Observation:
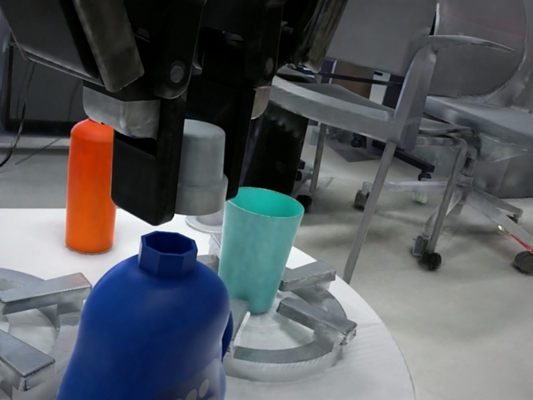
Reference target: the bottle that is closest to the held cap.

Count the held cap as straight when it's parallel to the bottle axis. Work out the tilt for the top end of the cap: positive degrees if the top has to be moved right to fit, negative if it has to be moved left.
+2°

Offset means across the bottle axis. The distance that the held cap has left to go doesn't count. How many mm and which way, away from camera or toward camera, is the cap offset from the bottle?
8.7 mm toward the camera.

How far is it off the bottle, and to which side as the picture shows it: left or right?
2.6 mm to the right

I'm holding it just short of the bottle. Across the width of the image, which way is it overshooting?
To the right.

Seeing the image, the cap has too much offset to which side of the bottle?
The right
